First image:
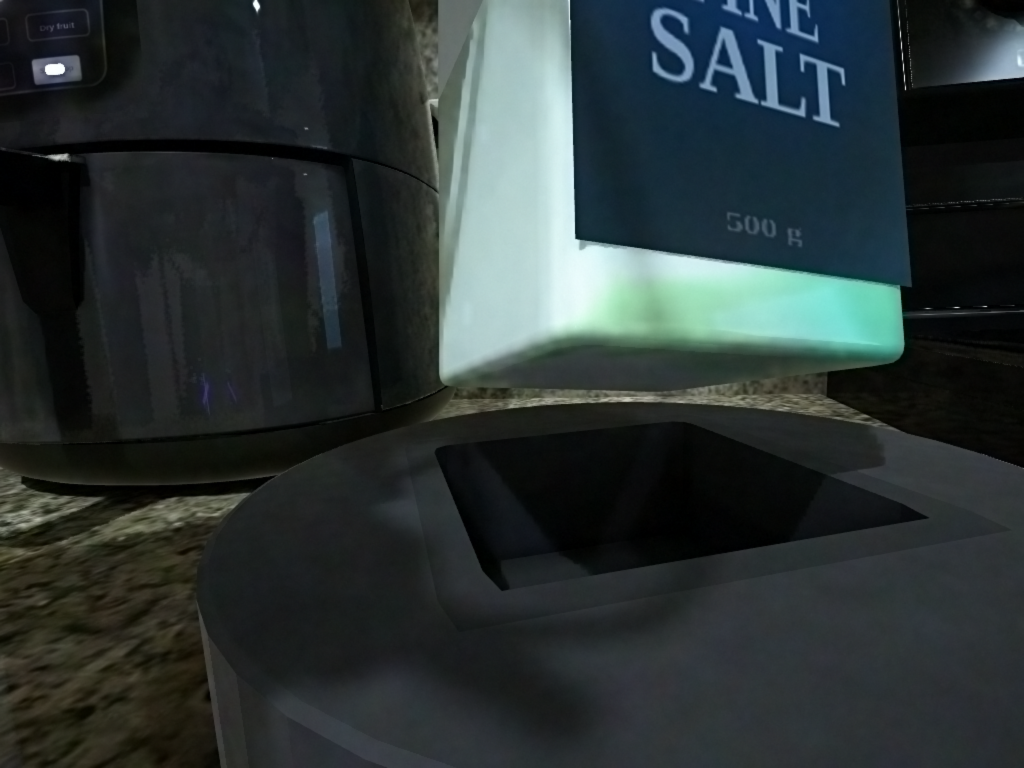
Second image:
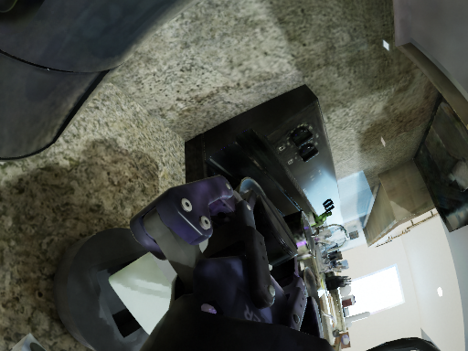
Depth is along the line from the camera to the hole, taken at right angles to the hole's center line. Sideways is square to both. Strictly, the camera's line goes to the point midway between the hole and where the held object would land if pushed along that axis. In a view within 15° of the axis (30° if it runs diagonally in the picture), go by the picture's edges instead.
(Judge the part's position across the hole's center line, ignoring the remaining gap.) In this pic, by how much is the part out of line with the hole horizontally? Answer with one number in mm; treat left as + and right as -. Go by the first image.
-3 mm
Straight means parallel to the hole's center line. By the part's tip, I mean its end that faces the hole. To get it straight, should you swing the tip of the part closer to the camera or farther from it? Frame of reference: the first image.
farther
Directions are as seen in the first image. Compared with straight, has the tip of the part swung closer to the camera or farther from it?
closer
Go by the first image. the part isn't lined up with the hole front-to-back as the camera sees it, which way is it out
back, away from the camera
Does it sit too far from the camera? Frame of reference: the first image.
Yes.
